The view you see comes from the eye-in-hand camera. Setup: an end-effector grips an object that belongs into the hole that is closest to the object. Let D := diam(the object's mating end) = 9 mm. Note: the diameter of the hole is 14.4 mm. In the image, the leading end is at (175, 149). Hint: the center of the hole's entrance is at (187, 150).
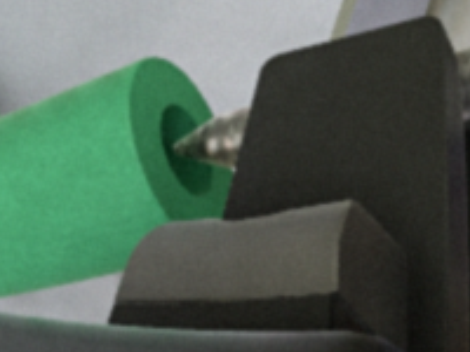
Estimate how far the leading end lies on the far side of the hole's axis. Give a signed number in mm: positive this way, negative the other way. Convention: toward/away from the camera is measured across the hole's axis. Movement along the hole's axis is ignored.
-9
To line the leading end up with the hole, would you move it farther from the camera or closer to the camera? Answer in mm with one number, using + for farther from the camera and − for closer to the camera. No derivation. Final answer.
+9
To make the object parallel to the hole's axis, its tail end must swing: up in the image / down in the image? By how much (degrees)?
Up, 8°
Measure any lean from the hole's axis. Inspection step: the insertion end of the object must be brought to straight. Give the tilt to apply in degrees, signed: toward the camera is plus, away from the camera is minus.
7°
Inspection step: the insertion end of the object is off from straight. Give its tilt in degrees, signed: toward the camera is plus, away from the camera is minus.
-7°
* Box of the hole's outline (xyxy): [160, 104, 212, 197]
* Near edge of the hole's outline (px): (166, 157)
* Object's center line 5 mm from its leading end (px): (207, 144)
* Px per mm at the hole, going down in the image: 6.8
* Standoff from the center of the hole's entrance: 3 mm
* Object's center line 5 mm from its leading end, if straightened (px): (207, 138)
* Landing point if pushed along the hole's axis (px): (159, 155)
